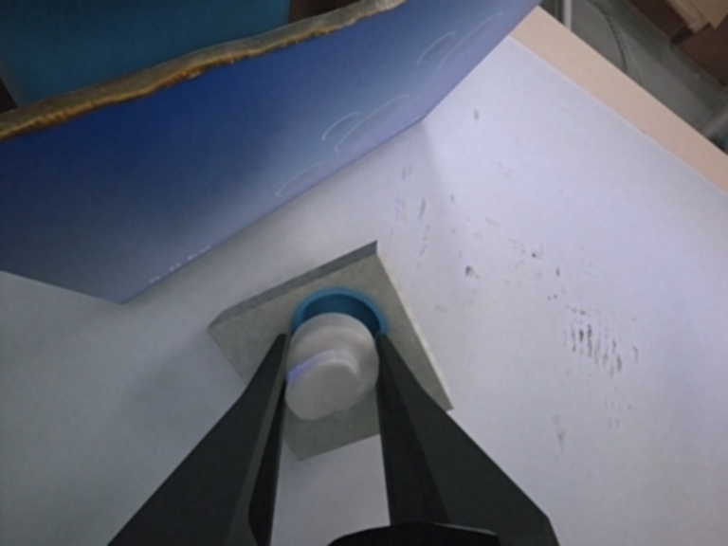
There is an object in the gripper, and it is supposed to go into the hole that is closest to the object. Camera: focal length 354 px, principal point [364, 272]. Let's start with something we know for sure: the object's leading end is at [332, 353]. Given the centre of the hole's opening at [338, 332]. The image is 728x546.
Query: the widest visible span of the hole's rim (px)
84 px

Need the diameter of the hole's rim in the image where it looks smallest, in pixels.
74 px

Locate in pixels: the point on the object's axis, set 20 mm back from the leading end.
[333, 380]

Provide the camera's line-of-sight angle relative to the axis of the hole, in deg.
30°

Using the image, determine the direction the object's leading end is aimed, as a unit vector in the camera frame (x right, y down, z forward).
[-0.10, -0.24, 0.97]

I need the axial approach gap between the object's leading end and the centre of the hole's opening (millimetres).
13 mm

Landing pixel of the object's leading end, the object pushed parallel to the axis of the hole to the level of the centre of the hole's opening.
[336, 336]

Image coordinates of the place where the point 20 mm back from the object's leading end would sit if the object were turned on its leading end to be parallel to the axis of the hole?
[324, 385]

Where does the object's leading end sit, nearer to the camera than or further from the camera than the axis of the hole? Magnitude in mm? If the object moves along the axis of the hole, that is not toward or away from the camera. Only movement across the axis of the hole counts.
further, 2 mm

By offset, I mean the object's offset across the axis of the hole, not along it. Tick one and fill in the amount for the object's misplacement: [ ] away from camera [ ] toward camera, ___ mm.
Away from camera, 2 mm

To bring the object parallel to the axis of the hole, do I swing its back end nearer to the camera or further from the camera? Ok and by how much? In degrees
further, 8°

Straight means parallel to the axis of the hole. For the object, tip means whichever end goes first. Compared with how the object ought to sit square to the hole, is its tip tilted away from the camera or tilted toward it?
Away from the camera

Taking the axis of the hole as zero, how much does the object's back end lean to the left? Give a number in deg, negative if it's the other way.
-7

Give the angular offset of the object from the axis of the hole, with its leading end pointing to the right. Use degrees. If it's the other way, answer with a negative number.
-7

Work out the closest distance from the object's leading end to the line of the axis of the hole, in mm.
2 mm
